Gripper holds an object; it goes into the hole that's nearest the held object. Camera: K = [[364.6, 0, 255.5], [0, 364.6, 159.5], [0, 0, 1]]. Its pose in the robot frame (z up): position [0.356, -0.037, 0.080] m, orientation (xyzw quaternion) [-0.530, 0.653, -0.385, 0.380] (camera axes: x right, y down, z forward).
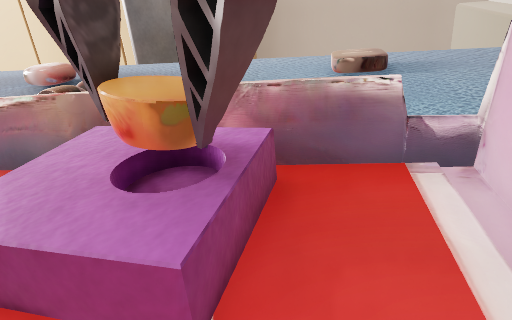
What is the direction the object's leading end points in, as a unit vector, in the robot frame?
[-0.01, 0.16, -0.99]
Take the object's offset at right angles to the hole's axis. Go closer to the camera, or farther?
Closer.
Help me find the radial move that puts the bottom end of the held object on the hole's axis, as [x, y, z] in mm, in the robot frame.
[-4.4, 0.1, 0.0]
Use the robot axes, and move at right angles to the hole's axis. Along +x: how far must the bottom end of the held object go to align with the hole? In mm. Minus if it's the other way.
-4.4
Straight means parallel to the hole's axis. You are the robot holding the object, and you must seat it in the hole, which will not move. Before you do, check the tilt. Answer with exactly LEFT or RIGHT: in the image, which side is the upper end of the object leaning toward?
RIGHT
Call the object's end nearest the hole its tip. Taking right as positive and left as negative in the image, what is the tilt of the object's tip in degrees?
-9°
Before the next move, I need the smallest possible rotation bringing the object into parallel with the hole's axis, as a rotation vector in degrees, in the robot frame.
[-9, -1, 0]
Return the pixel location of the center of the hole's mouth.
[169, 164]
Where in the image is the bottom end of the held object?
[165, 134]
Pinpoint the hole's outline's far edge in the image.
[165, 145]
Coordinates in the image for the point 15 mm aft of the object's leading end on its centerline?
[164, 91]
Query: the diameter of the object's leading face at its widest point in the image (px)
94 px
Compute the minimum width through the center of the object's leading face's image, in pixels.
30 px
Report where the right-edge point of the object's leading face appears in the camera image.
[210, 133]
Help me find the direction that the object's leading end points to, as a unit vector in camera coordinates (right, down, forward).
[-0.07, 0.92, 0.38]
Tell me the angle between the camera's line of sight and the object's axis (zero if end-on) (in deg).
71 degrees
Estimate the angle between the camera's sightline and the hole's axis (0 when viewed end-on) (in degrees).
67 degrees
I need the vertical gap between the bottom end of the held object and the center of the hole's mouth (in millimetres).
9.3 mm
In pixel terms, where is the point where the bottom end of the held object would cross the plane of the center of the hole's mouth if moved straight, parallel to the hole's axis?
[170, 159]
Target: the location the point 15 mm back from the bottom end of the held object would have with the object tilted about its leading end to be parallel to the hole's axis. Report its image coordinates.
[156, 91]
